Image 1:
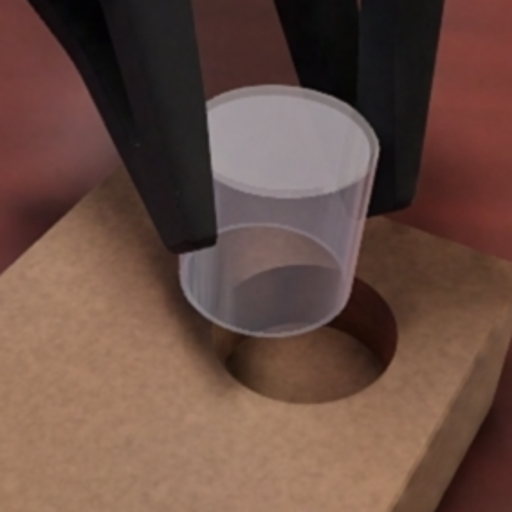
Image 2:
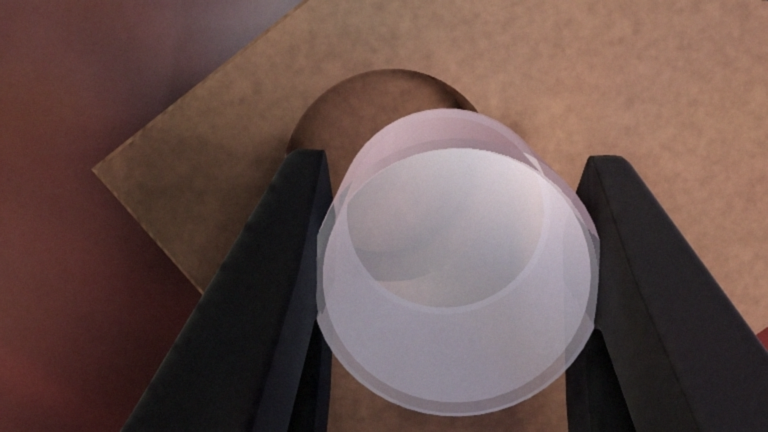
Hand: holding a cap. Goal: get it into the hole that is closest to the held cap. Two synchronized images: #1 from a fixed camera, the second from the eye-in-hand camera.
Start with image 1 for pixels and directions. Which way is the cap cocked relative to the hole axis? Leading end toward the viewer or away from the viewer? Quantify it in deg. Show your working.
Leading end at (264, 276)
20 mm back along its center line: (277, 164)
If it were straight, that would be at (262, 169)
The difference has a component of 5.7 px away from the viewer
At about 4.84 px/mm, that's 5.7 / 4.84 = 1.2 mm
Its back end leans asin(1.2 / 20) = 3° that way, so its leading end points toward the viewer
Answer: toward, 3°
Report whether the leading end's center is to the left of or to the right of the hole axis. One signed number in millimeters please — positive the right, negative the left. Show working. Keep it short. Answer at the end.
Leading end at (264, 276), hole at (303, 329)
Gap along the axis ≈ 12.0 mm
Pushed straight in, it lands at (266, 329)
Its miss has a component of 37.5 px to the left
Scale that way ≈ 6.46 px/mm
Offset = 37.5 / 6.46 = 5.8 mm
Answer: -5.8
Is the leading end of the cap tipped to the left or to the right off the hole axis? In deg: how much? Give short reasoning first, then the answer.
Leading end at (264, 276)
20 mm back along its center line: (277, 164)
If it were straight, that would be at (262, 169)
The difference has a component of 14.3 px to the right
At about 7.68 px/mm, that's 14.3 / 7.68 = 1.9 mm
Its back end leans asin(1.9 / 20) = 5° that way, so its leading end points to the left
Answer: left, 5°
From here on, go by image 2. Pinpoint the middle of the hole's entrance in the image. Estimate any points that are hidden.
(391, 178)
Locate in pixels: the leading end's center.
(444, 215)
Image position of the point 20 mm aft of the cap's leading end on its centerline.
(453, 268)
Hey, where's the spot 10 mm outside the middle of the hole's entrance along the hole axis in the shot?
(398, 193)
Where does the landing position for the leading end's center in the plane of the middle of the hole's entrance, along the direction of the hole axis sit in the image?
(431, 195)
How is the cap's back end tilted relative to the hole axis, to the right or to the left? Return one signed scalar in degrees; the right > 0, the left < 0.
-6
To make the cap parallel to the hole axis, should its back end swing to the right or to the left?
right
